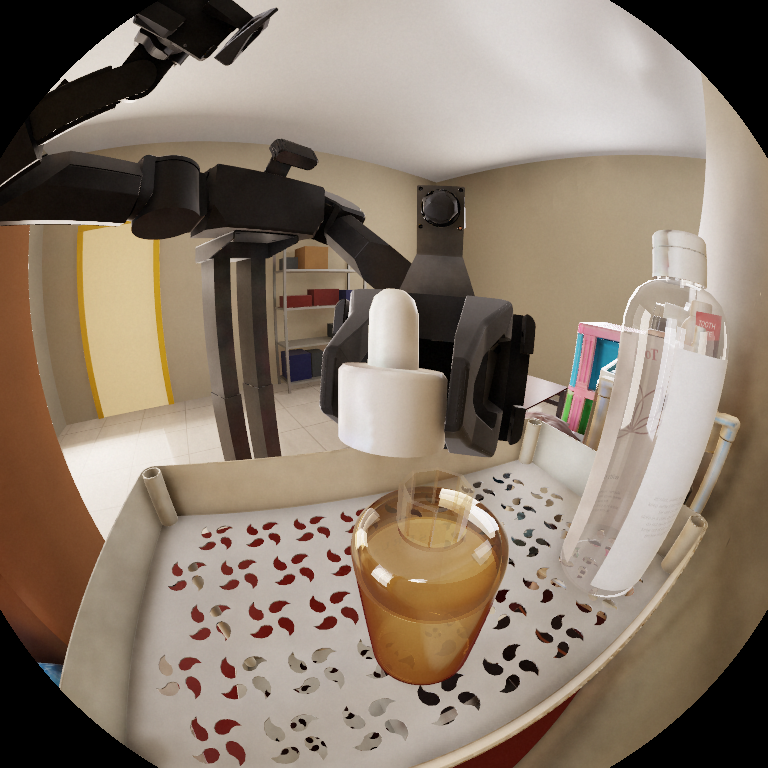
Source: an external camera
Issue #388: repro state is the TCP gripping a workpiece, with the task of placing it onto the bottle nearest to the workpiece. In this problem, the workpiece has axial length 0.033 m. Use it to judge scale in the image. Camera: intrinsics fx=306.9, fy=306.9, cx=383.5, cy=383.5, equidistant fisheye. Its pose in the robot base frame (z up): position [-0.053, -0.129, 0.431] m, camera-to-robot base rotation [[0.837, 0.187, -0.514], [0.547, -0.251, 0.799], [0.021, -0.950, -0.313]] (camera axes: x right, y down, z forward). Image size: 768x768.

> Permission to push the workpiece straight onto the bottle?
Not yet. Swing the workpiece's top 2.8° left and 11.7° to the near side, pivoting on its bottom. Move the workpiece 12.0 mm right and 3.1 mm to the far side. Then push it straight on.
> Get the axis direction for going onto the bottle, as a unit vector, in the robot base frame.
[0.00, 0.00, -1.00]
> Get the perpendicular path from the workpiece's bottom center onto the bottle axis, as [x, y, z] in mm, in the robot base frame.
[9.6, 7.9, 0.0]
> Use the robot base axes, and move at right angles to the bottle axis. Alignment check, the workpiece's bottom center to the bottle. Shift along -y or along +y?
+y
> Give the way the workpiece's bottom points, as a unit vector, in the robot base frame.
[0.04, -0.20, -0.98]
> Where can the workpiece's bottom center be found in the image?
[391, 438]
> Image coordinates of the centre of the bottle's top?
[436, 487]
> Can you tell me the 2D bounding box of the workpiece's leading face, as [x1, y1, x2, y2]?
[338, 424, 444, 457]
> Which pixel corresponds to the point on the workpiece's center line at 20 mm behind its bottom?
[400, 351]
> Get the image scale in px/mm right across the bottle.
3.8
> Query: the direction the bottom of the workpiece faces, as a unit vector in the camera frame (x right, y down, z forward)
[-0.10, 0.99, 0.12]
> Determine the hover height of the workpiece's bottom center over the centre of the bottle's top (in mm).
15.3 mm
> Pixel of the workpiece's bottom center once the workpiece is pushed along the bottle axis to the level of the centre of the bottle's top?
[389, 491]
